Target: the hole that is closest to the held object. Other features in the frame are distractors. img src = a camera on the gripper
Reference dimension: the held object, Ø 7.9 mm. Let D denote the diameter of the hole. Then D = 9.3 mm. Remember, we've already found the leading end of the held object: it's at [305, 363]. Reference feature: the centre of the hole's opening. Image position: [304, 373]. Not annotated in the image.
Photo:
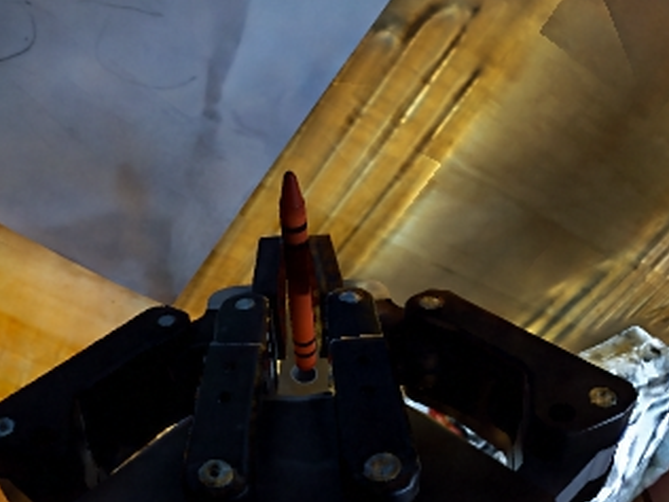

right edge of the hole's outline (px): [316, 375]
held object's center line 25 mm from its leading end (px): [302, 319]
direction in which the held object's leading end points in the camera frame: [0.06, 0.85, 0.52]
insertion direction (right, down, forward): [-0.08, 0.87, 0.49]
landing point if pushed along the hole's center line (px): [303, 377]

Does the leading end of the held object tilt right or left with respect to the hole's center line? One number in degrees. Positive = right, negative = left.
8.3

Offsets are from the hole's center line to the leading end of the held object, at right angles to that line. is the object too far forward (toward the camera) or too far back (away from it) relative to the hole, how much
too far forward, 1.9 mm

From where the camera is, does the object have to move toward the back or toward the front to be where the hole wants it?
back

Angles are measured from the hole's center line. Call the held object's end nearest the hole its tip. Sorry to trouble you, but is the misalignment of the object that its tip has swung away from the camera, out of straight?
Yes
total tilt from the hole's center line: 8.8 degrees
